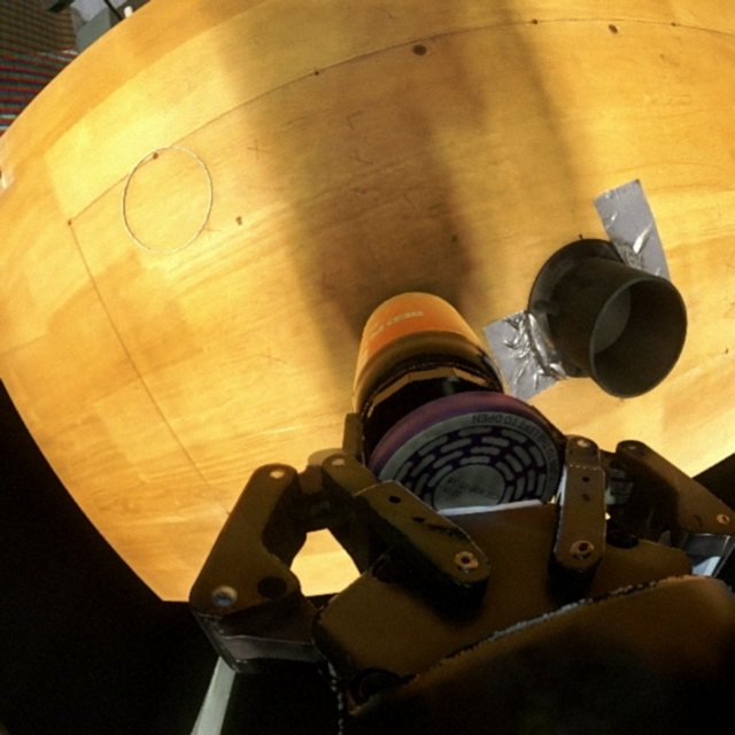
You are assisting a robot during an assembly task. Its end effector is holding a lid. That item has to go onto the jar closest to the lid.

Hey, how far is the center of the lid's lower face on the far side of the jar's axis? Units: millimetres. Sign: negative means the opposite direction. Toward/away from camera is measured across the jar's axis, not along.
2.3
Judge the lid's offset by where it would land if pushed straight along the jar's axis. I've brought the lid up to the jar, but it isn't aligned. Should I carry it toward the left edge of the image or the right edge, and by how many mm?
The left edge, 6.0 mm
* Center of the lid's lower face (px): [464, 479]
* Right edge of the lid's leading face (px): [554, 449]
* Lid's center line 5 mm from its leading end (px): [467, 488]
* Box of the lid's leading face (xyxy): [365, 390, 554, 545]
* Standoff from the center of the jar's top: 18.6 mm
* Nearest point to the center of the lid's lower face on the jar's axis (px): [446, 478]
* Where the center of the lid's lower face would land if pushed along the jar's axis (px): [456, 448]
